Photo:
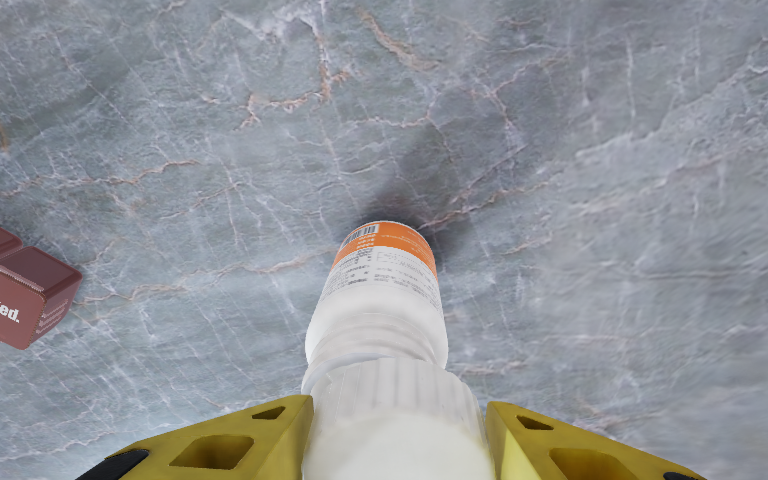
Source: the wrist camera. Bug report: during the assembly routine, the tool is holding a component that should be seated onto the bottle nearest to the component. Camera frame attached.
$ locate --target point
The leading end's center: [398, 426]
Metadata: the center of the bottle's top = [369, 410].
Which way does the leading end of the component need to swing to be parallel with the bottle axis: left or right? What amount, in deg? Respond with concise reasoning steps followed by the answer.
Leading end at [398, 426]
10 mm back along its center line: [397, 463]
If it were straight, that would be at [397, 465]
The difference has a component of 0.0 px left
At about 4.5 px/mm, that's 0.0 / 4.5 = 0.0 mm
Its back end leans asin(0.0 / 10) = 0° that way
=> 0°

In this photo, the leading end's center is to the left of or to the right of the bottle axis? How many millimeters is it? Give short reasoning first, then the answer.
Leading end at [398, 426], bottle at [369, 410]
Gap along the axis ≈ 2.2 mm
Pushed straight on, it lands at [398, 418]
Its miss has a component of 28.9 px right
Scale that way ≈ 3.96 px/mm
Offset = 28.9 / 3.96 = 7.3 mm
=> 7.3 mm right

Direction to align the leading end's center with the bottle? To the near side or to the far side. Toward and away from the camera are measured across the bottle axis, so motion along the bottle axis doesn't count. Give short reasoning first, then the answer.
Leading end at [398, 426], bottle at [369, 410]
Gap along the axis ≈ 2.2 mm
Pushed straight on, it lands at [398, 418]
Its miss has a component of 5.5 px to the far side
Scale that way ≈ 2.83 px/mm
Offset = 5.5 / 2.83 = 1.9 mm
=> near side

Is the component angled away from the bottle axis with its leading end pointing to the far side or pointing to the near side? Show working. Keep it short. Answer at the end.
If it were straight, the component would be seen about 51° from end-on
It's seen about 48° from end-on
Its back end leans 51 - 48 = 3° to the near side, so its leading end points to the far side
=> far side
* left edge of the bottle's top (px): [298, 405]
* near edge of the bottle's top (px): [372, 354]
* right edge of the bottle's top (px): [442, 416]
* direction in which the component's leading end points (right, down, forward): [0.05, -0.35, 0.94]
